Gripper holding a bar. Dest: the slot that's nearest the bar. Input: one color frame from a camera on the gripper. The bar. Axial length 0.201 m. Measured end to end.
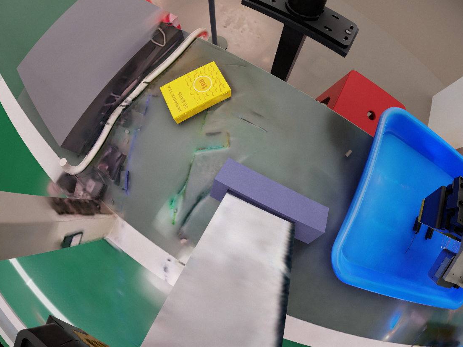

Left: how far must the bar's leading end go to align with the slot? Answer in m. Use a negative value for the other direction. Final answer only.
0.0009

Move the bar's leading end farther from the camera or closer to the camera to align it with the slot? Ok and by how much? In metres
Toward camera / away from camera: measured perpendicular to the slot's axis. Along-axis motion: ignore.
0.0001 m closer

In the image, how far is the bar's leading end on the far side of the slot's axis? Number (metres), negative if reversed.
0.0001

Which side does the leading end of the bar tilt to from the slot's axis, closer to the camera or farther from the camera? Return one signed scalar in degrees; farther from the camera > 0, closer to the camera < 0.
19
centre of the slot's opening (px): (261, 207)
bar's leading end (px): (260, 211)
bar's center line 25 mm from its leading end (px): (255, 226)
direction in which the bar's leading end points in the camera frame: [0.16, -0.35, 0.92]
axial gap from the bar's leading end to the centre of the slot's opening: 0.0041 m
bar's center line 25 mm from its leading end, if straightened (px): (252, 230)
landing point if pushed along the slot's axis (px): (261, 207)
